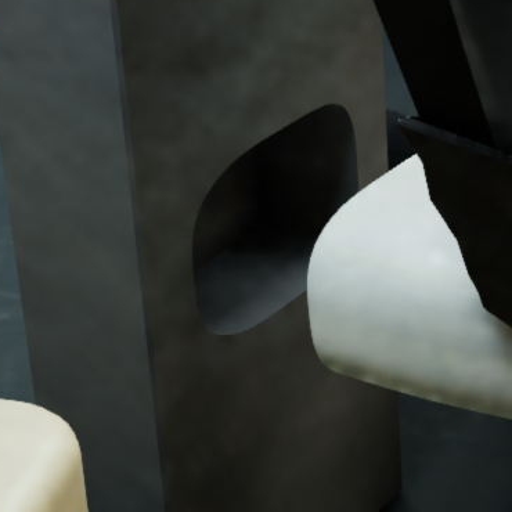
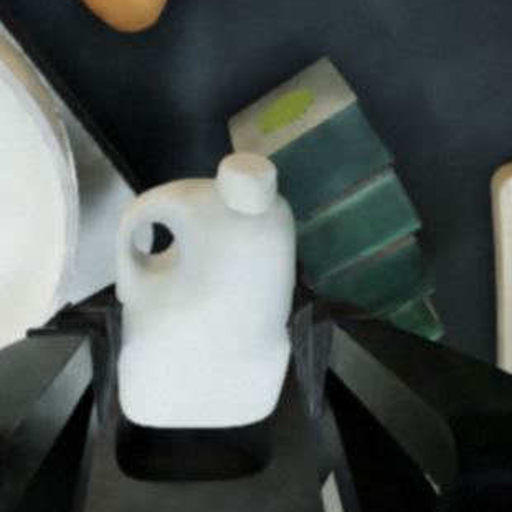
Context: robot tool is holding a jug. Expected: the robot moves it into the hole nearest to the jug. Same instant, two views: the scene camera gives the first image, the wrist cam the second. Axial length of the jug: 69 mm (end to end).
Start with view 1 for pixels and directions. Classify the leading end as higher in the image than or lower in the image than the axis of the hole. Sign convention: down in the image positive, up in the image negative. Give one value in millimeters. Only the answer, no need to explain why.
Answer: 1.6
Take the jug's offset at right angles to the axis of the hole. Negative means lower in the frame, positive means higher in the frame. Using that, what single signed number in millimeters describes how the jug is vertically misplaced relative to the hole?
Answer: -1.6 mm
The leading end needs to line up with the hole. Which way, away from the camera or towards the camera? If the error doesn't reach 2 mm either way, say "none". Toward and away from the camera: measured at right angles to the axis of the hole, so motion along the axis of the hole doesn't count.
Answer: none
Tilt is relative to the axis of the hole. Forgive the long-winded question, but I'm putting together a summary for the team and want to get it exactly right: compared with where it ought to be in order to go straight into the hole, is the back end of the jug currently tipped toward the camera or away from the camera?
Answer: Toward
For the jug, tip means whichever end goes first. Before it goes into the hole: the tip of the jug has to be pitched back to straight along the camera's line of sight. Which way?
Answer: Toward the lens
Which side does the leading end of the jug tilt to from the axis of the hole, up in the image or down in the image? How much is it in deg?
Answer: down, 2 degrees
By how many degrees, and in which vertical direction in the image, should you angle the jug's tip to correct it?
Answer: 2° up
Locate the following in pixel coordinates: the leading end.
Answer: [383, 257]
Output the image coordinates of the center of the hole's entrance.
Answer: [280, 220]
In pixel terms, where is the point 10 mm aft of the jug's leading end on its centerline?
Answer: [442, 270]
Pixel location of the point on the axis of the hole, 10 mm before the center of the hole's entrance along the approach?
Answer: [334, 234]
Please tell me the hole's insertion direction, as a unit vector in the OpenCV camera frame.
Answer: [-0.71, -0.16, 0.69]
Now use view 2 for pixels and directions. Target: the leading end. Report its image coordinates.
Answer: [197, 389]
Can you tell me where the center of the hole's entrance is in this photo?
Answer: [194, 439]
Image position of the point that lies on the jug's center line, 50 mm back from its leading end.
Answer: [211, 236]
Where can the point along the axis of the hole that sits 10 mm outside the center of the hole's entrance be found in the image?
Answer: [195, 416]
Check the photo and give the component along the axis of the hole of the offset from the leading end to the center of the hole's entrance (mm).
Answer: 18.7 mm
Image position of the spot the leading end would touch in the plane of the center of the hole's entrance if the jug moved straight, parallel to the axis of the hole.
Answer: [194, 434]
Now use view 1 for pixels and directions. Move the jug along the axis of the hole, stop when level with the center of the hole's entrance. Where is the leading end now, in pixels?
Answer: [280, 231]
